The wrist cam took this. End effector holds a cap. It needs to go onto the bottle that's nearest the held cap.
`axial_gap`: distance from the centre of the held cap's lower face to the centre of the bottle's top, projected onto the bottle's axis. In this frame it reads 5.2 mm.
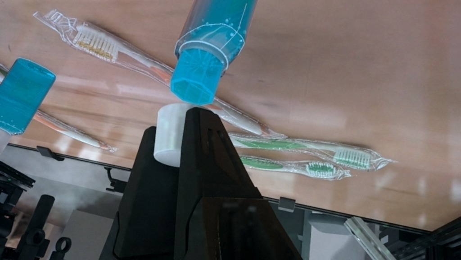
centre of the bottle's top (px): (191, 92)
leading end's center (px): (187, 115)
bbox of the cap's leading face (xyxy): [158, 102, 216, 127]
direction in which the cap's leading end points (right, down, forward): [0.04, -0.92, 0.38]
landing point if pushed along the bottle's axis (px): (191, 104)
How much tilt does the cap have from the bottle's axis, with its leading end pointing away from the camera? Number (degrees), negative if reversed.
-1
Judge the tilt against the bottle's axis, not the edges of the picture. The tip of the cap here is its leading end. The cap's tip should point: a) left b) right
b
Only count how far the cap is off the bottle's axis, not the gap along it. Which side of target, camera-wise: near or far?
Far.
